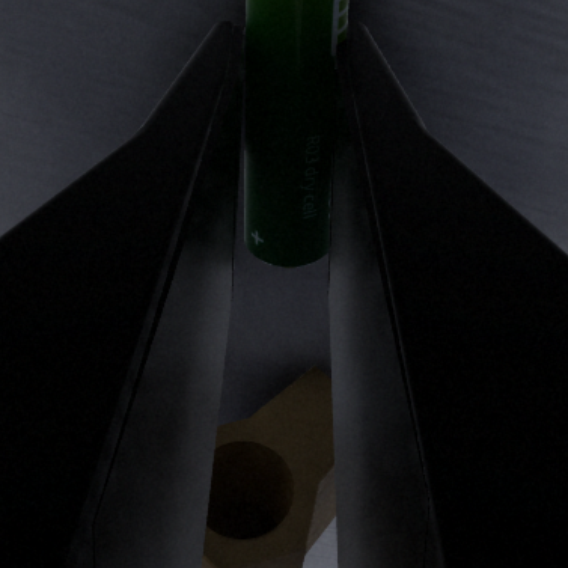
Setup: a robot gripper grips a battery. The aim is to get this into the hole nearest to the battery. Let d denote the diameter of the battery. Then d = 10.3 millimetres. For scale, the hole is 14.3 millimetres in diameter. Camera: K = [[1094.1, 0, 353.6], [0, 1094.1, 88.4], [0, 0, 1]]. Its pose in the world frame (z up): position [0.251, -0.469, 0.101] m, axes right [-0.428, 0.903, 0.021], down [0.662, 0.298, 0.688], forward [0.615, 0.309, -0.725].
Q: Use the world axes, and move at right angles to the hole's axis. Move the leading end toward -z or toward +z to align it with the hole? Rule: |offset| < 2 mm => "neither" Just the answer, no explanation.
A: +z

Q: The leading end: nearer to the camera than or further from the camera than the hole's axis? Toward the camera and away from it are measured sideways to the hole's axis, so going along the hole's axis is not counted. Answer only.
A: further

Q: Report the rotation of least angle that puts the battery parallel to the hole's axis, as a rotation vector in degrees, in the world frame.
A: [-4, 12, -3]

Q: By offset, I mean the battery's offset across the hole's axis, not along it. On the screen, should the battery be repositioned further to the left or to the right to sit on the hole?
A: It should be repositioned further to the left.

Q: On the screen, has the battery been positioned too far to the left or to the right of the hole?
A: It has been positioned too far to the right.

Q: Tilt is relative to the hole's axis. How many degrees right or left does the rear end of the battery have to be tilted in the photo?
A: 4° right.

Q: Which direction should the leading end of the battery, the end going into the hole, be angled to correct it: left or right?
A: left

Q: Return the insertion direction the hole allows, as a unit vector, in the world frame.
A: [0.95, 0.31, 0.00]

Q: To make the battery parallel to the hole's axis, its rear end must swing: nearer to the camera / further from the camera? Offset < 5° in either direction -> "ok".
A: nearer

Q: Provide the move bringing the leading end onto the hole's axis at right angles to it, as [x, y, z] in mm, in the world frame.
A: [0.8, -2.3, 6.5]
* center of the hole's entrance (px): [242, 488]
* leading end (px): [288, 249]
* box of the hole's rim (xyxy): [190, 441, 293, 539]
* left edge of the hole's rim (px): [191, 483]
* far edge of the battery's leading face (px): [292, 223]
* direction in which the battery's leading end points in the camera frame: [-0.06, 0.86, 0.51]

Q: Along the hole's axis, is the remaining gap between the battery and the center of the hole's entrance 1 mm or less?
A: no
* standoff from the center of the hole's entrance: 45.4 mm
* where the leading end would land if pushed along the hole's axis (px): [262, 445]
